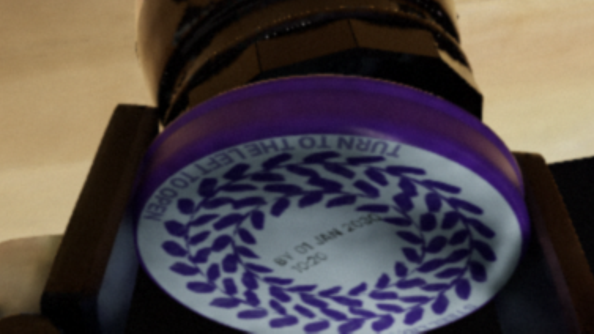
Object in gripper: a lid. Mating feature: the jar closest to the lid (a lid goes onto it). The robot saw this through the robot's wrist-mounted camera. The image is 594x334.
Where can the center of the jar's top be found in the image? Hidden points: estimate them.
(333, 163)
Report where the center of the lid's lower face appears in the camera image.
(329, 207)
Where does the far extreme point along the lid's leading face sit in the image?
(351, 299)
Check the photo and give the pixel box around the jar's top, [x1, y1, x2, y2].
[168, 48, 483, 247]
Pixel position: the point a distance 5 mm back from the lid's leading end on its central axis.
(328, 233)
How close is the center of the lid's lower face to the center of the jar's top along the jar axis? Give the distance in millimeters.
8.7 mm
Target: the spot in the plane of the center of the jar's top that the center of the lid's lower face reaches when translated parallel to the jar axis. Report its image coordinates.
(318, 165)
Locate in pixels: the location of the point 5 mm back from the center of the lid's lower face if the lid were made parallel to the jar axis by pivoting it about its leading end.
(335, 233)
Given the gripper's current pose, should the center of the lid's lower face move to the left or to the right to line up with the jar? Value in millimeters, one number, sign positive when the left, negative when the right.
-2.7
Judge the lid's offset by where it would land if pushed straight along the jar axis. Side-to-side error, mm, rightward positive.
-2.7 mm
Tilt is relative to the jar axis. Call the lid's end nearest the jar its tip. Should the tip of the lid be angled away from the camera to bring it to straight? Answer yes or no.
no
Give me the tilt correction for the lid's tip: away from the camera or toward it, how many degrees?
Toward the camera, 5°
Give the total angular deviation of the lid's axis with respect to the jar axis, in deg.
14°
